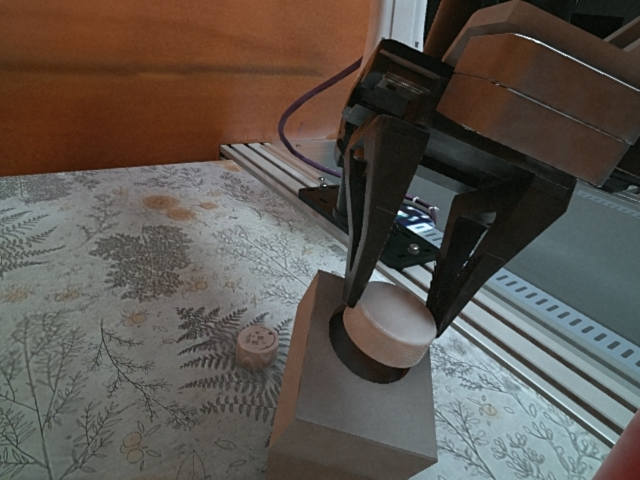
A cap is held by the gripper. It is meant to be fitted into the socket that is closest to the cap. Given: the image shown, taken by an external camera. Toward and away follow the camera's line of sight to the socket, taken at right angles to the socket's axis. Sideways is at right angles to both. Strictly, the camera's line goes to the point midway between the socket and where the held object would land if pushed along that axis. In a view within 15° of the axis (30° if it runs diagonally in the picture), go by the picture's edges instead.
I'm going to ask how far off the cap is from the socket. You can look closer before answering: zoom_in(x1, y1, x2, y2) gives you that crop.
zoom_in(290, 270, 460, 440)
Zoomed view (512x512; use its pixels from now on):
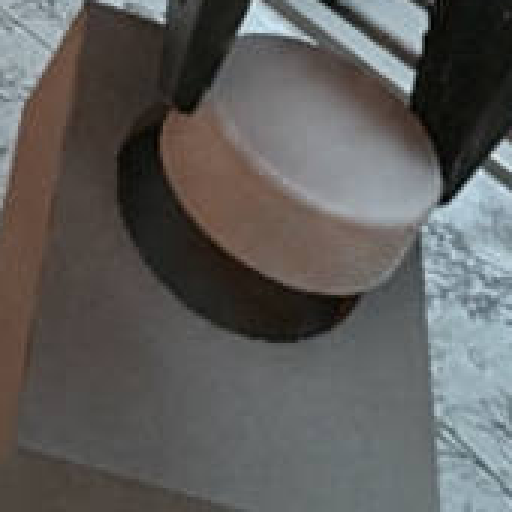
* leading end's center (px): [281, 186]
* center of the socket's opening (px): [246, 207]
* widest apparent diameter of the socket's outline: 289 px
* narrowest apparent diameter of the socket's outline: 213 px
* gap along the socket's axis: 4.4 mm
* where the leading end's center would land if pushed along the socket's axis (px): [267, 201]
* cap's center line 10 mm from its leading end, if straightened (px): [312, 151]
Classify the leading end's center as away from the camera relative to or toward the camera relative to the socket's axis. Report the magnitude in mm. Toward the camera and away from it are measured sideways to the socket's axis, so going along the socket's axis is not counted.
3.8 mm away
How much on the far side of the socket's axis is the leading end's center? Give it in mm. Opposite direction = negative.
+3.8
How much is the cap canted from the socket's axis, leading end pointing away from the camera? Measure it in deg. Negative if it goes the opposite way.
-11
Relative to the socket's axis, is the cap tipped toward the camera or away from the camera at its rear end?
away
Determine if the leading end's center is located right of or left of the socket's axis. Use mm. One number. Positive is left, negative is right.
-1.7
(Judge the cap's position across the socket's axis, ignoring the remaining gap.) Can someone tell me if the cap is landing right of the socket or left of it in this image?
It's landing right of it.
